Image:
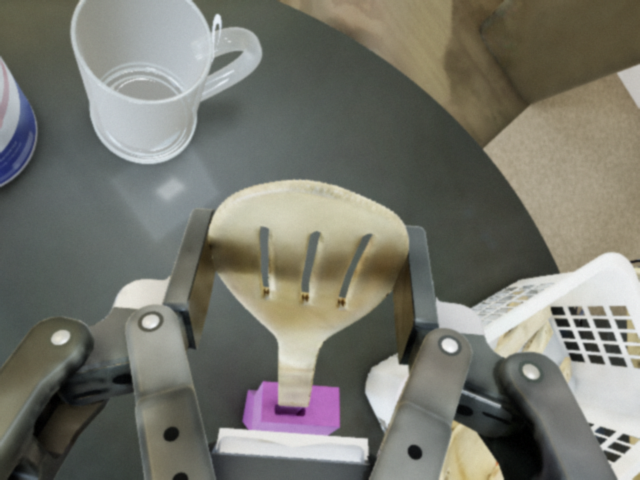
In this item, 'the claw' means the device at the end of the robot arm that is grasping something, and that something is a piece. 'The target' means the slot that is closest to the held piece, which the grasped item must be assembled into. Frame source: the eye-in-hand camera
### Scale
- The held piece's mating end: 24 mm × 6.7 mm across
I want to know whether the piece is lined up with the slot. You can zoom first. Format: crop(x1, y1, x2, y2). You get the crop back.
crop(240, 350, 340, 450)
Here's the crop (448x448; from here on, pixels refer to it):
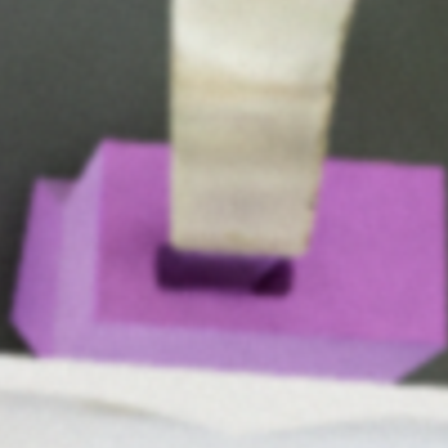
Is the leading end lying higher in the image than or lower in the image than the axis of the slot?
higher
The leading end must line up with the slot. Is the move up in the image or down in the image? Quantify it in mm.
down, 3.9 mm
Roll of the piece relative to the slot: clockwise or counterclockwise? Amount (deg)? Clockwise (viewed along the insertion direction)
clockwise, 1°
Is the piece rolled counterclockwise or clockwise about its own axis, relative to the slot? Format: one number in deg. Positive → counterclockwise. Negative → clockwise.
-1
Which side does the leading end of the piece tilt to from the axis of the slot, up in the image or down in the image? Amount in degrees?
up, 5°
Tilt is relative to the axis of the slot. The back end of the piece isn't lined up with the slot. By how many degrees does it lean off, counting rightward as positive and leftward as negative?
-11°
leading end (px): (239, 236)
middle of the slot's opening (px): (224, 270)
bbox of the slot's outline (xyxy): [153, 242, 294, 298]
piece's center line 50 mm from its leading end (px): (248, 181)
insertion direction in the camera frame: [-0.27, 0.52, 0.81]
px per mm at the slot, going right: 5.5
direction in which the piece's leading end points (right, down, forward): [-0.08, 0.46, 0.88]
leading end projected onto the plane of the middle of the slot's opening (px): (228, 248)
